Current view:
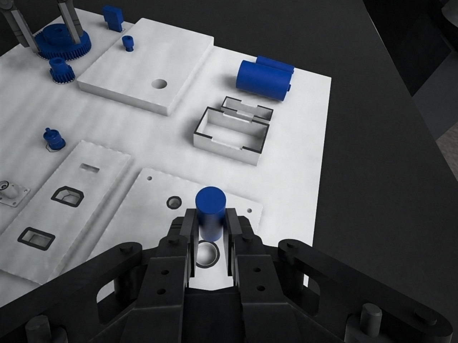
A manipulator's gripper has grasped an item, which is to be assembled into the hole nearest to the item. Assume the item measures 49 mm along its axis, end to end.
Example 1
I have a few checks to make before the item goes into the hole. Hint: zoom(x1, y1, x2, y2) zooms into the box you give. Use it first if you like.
zoom(150, 160, 270, 280)
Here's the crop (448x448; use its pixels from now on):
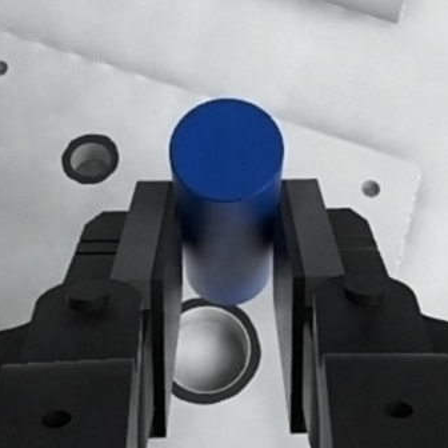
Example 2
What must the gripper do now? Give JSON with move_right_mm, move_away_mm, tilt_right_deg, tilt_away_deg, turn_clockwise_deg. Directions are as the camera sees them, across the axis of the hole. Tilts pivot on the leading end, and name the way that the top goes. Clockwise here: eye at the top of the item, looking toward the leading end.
{"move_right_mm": -2.2, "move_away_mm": -7.6, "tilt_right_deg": 3, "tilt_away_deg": 3, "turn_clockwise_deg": 0}
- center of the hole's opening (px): (206, 348)
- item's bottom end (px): (228, 263)
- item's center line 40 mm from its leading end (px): (227, 174)
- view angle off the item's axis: 19 deg
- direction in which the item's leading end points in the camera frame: [-0.05, 0.52, 0.85]
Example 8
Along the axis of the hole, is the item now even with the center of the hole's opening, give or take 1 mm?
no
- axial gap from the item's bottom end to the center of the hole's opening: 27.0 mm
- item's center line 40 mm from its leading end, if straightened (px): (242, 161)
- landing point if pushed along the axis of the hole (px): (221, 312)
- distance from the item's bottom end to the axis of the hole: 7.9 mm
